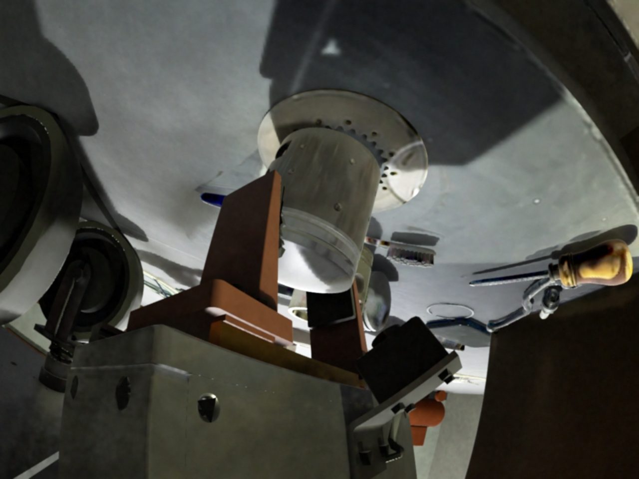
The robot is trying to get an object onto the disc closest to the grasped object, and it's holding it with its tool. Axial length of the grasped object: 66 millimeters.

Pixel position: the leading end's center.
[328, 167]
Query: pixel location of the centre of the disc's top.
[339, 163]
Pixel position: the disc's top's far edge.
[325, 208]
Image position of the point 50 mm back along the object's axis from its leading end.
[297, 248]
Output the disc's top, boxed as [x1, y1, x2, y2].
[257, 89, 427, 213]
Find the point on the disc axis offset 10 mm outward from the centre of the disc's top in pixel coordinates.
[335, 177]
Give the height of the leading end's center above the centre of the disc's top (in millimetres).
6.2 mm
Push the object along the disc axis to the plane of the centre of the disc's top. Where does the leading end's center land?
[331, 159]
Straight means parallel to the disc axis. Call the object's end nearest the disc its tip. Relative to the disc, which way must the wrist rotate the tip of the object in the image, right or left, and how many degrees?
Left, 3 degrees
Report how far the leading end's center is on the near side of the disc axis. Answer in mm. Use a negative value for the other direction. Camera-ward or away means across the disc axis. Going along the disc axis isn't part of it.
+1.2
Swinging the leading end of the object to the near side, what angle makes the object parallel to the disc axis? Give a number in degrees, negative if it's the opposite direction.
-2
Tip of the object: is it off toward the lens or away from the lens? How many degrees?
Toward the lens, 2°
